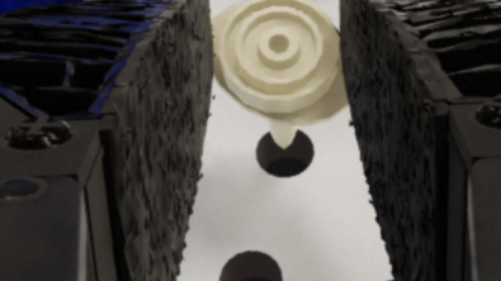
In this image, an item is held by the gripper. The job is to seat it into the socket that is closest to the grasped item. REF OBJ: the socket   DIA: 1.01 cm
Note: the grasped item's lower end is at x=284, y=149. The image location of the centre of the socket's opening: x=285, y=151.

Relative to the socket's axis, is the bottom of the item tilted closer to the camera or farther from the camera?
farther
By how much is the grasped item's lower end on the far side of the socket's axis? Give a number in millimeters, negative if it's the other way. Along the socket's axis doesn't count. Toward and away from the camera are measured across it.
0.1
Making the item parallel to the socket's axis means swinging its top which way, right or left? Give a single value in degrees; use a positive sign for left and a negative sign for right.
1
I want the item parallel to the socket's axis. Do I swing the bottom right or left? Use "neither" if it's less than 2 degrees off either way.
neither
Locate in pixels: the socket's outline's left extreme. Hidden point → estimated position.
x=255, y=154
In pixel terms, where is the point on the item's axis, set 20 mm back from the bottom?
x=281, y=100
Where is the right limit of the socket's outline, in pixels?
x=314, y=149
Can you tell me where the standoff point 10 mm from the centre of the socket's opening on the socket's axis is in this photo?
x=282, y=121
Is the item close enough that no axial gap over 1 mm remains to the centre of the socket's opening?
yes
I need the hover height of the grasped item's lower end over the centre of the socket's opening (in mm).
0.8
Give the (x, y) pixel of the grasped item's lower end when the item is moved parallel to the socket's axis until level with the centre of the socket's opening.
x=284, y=151
